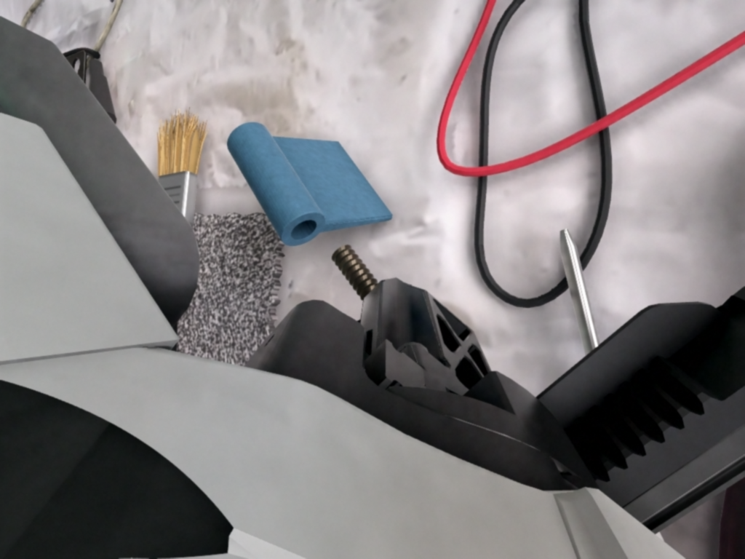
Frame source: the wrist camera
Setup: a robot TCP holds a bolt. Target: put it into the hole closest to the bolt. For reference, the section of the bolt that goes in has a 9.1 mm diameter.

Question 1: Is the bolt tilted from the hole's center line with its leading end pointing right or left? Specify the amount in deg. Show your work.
Leading end at [341, 253]
10 mm back along its center line: [357, 273]
If it were straight, that would be at [356, 275]
The difference has a component of 1.7 px right
At about 2.92 px/mm, that's 1.7 / 2.92 = 0.6 mm
Its rear end leans asin(0.6 / 10) = 3° that way, so its leading end points left
So: 3 degrees left
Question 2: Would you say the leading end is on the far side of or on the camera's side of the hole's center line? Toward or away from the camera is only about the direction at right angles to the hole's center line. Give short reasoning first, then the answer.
Leading end at [341, 253], hole at [303, 229]
Gap along the axis ≈ 13.5 mm
Pushed straight in, it lands at [323, 225]
Its miss has a component of 6.6 px away from the camera
Scale that way ≈ 1.48 px/mm
Offset = 6.6 / 1.48 = 4.5 mm
So: far side
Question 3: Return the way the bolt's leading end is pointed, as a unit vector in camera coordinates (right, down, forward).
[-0.55, -0.72, 0.43]
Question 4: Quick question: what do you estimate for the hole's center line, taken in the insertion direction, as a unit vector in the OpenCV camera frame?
[-0.52, -0.78, 0.36]
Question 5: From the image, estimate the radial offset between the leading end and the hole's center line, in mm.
8.2
